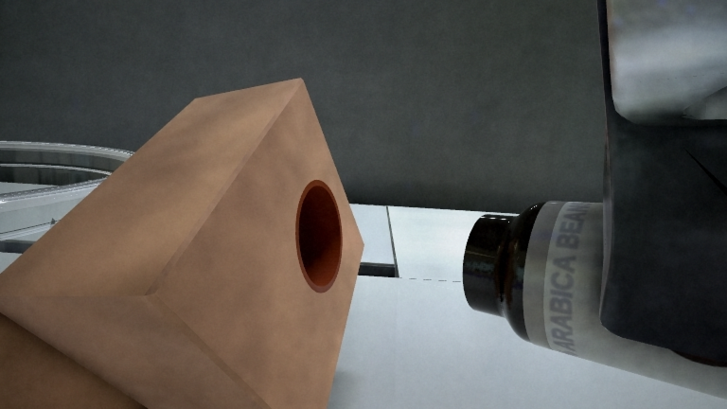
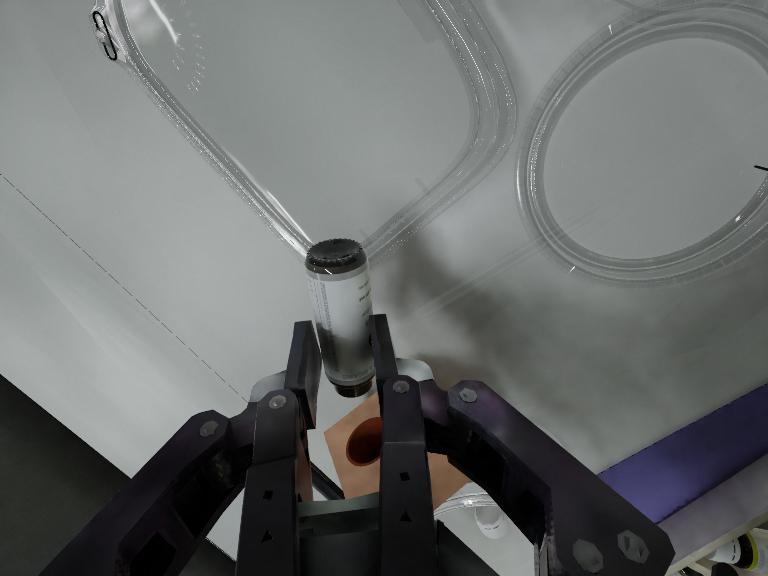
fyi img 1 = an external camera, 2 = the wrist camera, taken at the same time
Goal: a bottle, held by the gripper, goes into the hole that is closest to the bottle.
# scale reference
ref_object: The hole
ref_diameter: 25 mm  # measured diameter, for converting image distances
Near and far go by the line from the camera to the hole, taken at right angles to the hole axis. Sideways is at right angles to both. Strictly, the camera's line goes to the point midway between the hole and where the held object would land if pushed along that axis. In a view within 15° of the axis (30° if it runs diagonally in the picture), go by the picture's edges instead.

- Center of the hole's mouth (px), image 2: (368, 440)
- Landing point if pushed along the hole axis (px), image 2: (390, 429)
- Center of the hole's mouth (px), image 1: (322, 235)
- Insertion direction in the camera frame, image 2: [0.47, 0.75, 0.46]
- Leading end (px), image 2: (353, 382)

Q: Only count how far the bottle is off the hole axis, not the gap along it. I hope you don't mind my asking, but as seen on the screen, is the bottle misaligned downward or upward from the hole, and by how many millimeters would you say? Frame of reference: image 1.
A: Downward, 7.1 mm

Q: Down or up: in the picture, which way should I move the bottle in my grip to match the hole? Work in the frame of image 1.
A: up

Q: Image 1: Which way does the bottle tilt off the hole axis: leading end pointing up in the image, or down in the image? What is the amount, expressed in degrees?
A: 9° up

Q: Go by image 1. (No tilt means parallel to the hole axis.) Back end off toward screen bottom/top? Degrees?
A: Toward screen bottom, 9°
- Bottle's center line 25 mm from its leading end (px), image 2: (347, 342)
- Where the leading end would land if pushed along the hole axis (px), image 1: (302, 267)
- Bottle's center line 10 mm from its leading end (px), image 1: (540, 271)

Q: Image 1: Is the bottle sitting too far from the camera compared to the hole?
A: No

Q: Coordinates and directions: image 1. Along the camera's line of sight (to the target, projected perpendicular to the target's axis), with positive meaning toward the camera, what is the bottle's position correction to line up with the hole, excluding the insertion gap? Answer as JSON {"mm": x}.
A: {"mm": -11.0}
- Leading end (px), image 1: (484, 262)
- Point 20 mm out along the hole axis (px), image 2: (349, 417)

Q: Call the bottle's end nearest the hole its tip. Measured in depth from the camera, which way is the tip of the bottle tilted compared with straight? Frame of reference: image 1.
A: Away from the camera

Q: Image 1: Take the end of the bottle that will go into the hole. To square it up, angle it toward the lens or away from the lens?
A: Toward the lens
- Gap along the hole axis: 3.81 cm
